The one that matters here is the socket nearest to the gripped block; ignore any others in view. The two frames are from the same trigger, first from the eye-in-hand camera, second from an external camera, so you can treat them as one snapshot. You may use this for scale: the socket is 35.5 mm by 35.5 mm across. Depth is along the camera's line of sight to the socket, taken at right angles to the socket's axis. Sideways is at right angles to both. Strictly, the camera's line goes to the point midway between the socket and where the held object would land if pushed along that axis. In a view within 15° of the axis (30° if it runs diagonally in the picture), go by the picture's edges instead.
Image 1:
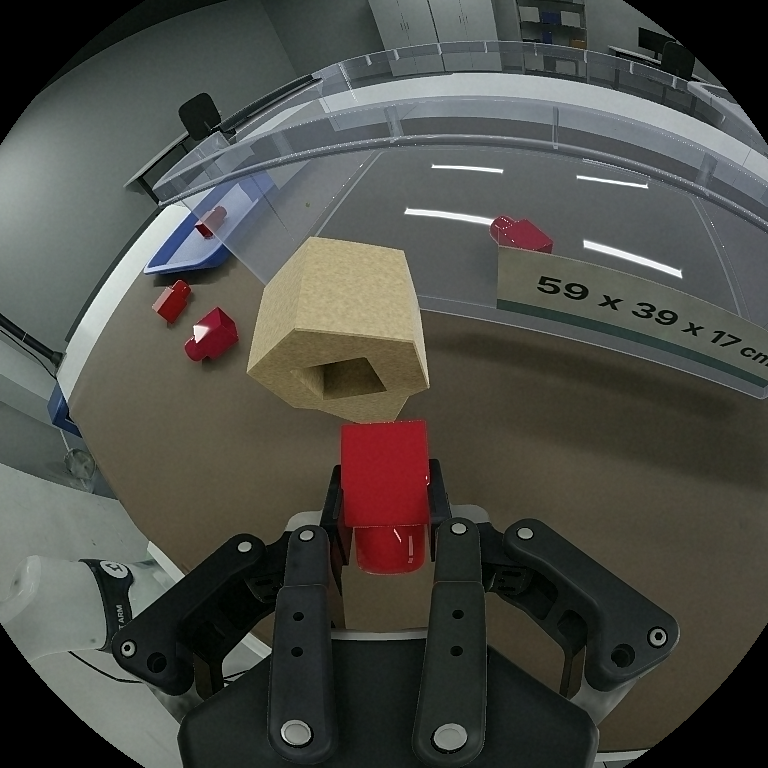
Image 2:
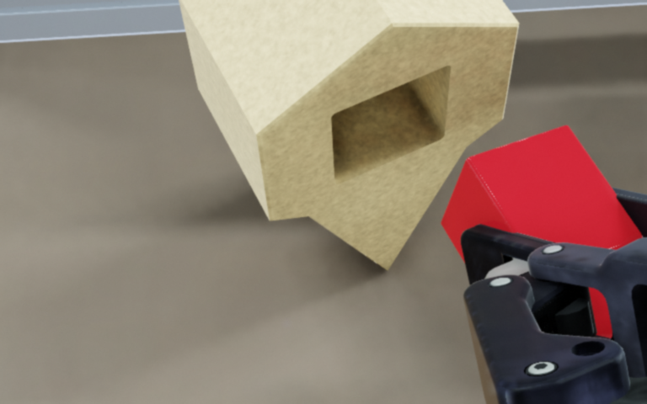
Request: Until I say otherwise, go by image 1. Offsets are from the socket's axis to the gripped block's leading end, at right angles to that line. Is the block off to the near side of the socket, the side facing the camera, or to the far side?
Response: near

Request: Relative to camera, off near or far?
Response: Near

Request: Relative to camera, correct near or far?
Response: Far

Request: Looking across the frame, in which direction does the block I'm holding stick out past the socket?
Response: To the right.
